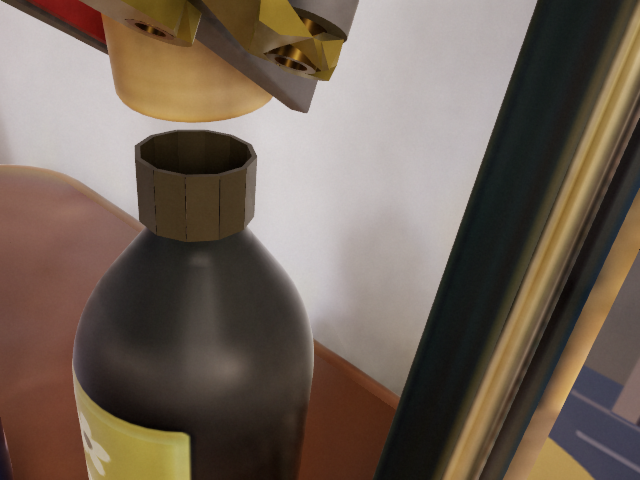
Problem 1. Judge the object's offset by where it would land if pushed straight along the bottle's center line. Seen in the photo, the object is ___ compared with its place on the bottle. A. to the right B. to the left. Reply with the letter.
A

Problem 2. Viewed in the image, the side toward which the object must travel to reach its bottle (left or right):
Left

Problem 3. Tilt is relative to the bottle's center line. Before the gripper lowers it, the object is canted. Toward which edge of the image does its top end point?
Left

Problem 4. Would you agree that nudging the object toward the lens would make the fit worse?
Yes

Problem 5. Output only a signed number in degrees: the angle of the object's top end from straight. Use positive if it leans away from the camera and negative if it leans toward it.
-7

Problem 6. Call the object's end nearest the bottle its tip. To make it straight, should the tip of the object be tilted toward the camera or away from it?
The tip should be tilted 7° toward the camera.
